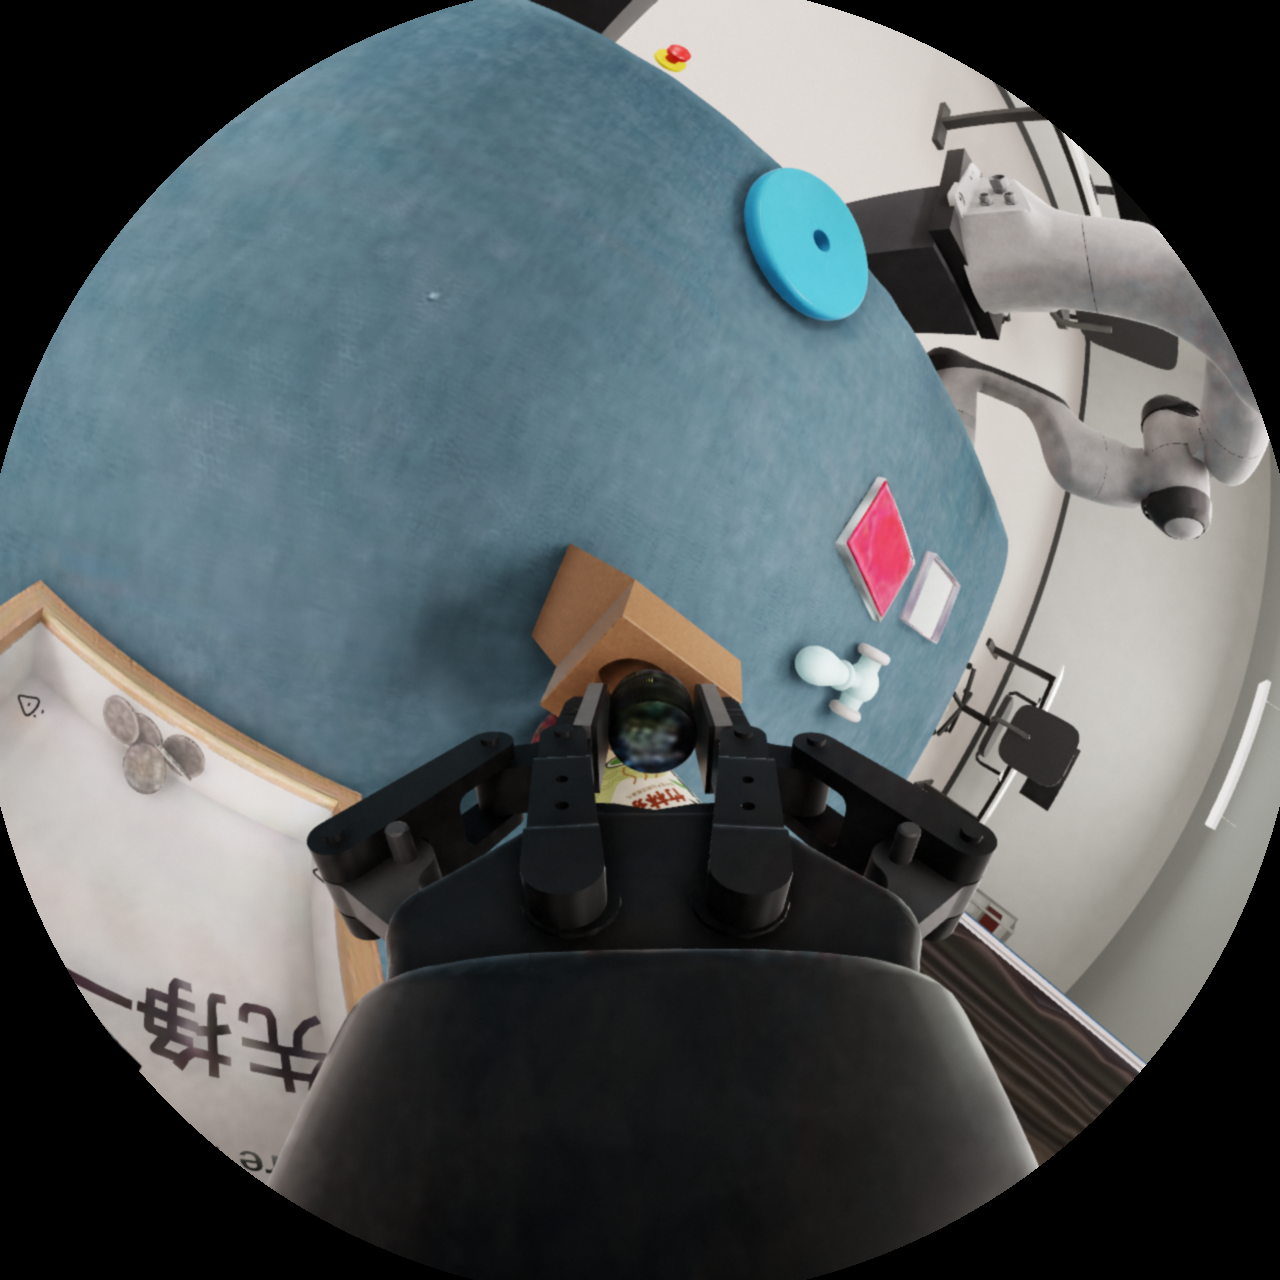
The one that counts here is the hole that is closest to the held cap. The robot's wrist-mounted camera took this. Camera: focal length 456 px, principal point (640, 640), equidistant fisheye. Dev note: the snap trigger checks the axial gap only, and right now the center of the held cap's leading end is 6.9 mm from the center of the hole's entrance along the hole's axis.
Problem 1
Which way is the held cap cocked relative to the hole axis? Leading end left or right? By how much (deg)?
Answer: left, 7°

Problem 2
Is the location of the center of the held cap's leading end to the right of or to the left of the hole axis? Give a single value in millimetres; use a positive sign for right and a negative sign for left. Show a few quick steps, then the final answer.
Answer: Leading end at (650, 705), hole at (635, 695)
Gap along the axis ≈ 6.9 mm
Pushed straight in, it lands at (653, 692)
Its miss has a component of 17.3 px right
Scale that way ≈ 2.69 px/mm
Offset = 17.3 / 2.69 = 6.4 mm
Answer: 6.4

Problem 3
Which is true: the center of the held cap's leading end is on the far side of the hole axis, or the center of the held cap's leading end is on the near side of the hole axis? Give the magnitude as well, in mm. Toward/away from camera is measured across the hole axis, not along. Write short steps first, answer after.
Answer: Leading end at (650, 705), hole at (635, 695)
Gap along the axis ≈ 6.9 mm
Pushed straight in, it lands at (653, 692)
Its miss has a component of 6.2 px to the near side
Scale that way ≈ 1.98 px/mm
Offset = 6.2 / 1.98 = 3.1 mm
Answer: near side, 3.1 mm

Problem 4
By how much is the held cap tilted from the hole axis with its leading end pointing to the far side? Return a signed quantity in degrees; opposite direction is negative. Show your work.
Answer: If it were straight, the held cap would be seen about 44° from end-on
It's seen about 33° from end-on
Its tail end leans 44 - 33 = 11° to the near side, so its leading end points to the far side
Answer: 11

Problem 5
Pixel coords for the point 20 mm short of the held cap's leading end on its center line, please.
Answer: (652, 739)

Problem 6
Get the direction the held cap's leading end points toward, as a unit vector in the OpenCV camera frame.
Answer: [-0.01, -0.42, 0.91]

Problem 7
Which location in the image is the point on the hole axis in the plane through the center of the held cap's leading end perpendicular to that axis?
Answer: (632, 708)

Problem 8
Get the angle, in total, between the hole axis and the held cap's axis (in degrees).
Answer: 14°
